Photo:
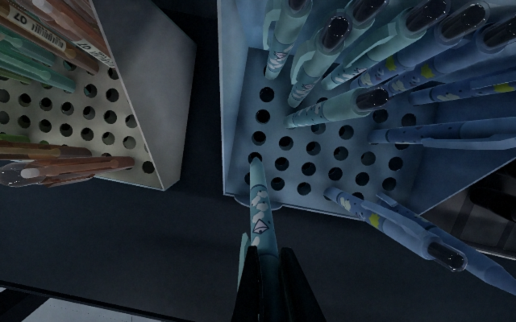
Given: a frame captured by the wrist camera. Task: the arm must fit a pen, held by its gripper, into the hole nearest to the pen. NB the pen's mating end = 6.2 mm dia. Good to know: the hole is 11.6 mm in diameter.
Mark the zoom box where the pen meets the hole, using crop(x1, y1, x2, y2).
crop(200, 110, 300, 210)
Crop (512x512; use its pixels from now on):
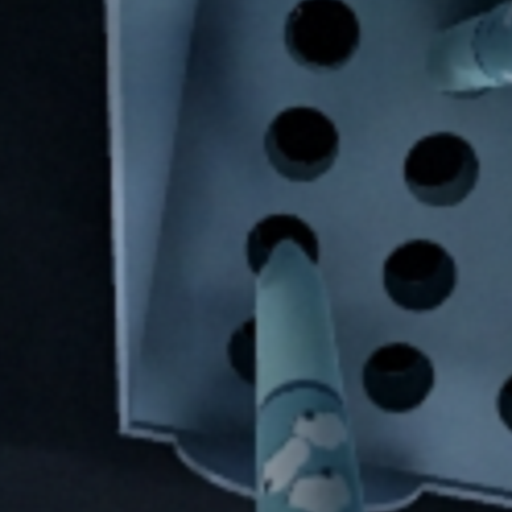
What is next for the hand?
Swing the pen's rear end 5.9° left and 13.4° toward the top of the picture, pivoting on its leading end. Move the pen 2 mm toward the bottom of the picture. Then slide it straight in.
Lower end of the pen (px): (286, 244)
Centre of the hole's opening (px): (282, 250)
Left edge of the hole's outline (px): (245, 250)
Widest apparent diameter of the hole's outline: 74 px
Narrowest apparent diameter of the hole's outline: 72 px
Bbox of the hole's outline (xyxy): [245, 214, 318, 286]
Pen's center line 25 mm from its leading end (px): (293, 319)
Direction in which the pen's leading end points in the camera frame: [-0.04, -0.42, 0.91]
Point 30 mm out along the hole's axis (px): (266, 292)
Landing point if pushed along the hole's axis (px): (288, 238)
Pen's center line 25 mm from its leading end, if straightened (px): (273, 278)
